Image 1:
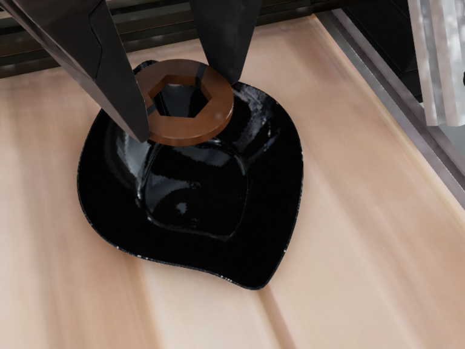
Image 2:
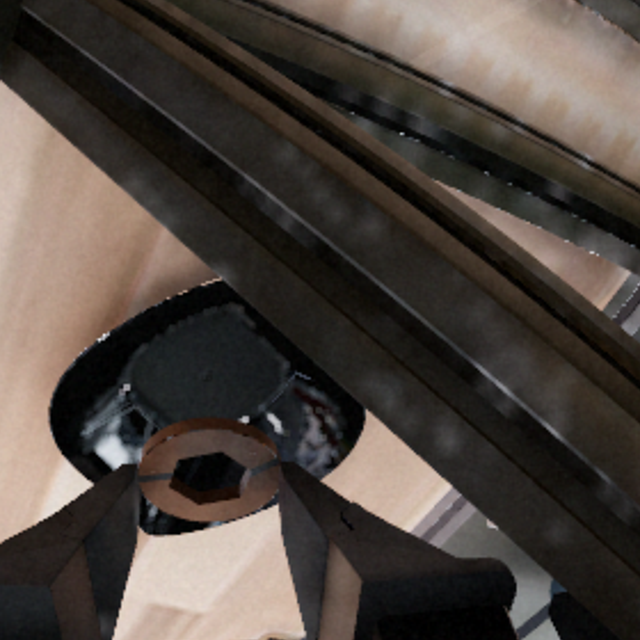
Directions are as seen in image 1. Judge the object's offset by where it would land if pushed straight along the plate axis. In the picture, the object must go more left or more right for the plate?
More right
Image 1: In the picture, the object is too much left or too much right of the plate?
Too much left
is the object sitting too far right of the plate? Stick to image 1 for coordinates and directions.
no
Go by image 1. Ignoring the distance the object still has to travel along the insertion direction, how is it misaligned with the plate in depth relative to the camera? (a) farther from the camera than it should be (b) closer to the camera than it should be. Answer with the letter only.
a
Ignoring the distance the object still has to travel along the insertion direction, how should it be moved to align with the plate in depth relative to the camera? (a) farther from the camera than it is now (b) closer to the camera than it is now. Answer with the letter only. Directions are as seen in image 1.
b
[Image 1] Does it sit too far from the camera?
Yes.
